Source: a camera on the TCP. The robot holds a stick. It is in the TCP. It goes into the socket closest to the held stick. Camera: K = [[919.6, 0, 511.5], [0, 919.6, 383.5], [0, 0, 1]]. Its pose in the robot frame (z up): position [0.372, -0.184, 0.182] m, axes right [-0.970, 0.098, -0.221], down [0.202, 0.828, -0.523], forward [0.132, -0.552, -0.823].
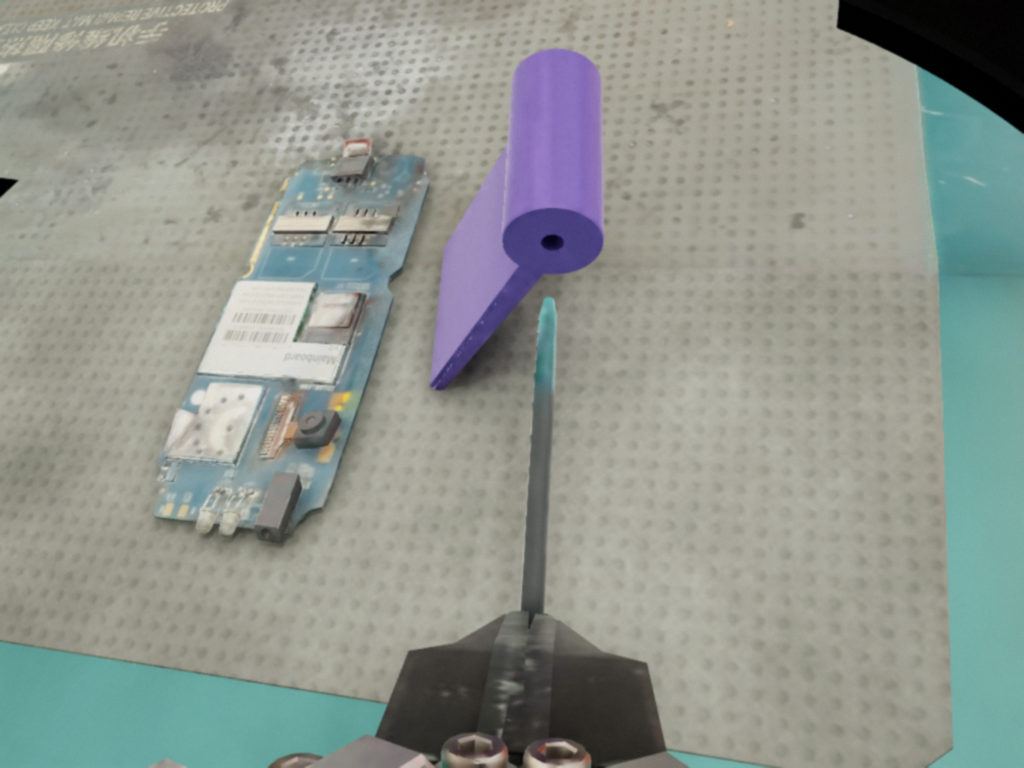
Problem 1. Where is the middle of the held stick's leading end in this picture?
(548, 300)
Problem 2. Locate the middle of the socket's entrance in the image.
(552, 242)
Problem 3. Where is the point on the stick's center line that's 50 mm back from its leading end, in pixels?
(535, 551)
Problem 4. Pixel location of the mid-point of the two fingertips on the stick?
(531, 626)
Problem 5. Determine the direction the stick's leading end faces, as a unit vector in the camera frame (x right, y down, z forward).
[0.06, -0.85, 0.52]
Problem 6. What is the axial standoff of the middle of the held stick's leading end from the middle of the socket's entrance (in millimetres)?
10.0 mm
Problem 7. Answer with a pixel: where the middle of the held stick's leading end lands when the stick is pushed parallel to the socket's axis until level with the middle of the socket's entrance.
(549, 258)
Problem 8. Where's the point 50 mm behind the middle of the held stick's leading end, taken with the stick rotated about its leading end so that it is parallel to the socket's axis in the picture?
(542, 550)
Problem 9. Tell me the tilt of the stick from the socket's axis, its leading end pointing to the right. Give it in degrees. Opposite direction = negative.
1
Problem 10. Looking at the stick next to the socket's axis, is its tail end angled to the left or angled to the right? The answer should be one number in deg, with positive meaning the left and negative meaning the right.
1
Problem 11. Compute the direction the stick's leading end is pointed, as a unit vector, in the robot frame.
[-0.17, -0.99, 0.01]
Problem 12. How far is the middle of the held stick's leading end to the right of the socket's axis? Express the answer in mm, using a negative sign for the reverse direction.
-0.4
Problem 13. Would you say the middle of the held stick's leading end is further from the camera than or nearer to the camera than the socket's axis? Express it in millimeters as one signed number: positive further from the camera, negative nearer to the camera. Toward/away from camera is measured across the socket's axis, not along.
4.8
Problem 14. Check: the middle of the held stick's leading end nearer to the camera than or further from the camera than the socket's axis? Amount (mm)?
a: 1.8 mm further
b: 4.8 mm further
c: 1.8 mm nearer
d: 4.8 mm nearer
b
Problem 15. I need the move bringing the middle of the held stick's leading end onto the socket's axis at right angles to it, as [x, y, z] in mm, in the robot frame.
[-1.4, 0.2, 4.6]
